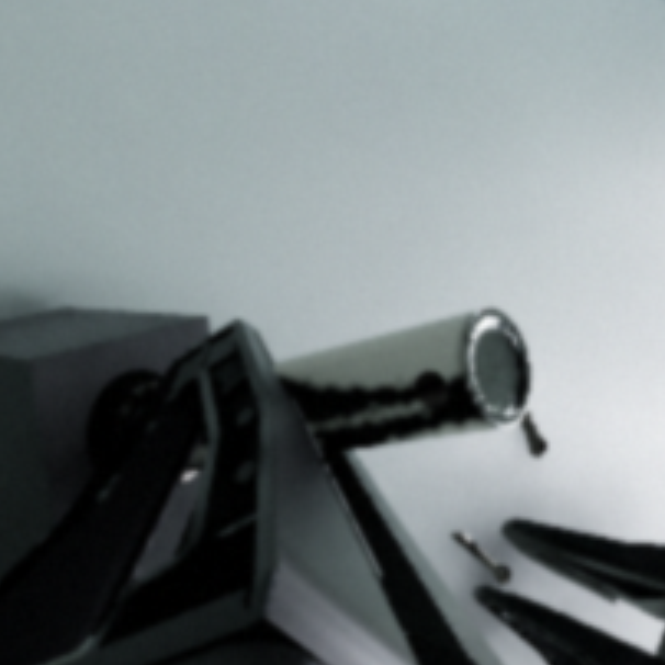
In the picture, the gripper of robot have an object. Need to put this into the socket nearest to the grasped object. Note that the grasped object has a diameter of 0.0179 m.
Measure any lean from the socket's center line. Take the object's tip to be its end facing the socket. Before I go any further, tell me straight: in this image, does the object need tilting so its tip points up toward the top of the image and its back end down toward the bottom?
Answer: Yes

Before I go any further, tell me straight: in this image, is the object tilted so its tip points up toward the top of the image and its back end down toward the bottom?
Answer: No

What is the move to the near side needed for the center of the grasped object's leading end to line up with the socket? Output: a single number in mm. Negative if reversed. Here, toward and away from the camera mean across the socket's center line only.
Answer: 2.3

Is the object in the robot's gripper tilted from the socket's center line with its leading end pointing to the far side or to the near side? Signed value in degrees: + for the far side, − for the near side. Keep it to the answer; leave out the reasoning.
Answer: 2.7

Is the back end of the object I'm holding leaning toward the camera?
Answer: Yes.
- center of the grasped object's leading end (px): (158, 435)
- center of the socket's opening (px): (137, 431)
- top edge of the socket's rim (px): (151, 370)
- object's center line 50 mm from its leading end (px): (402, 386)
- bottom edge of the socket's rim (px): (123, 491)
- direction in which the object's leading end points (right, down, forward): [-0.62, 0.10, 0.78]
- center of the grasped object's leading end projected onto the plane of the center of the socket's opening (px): (148, 433)
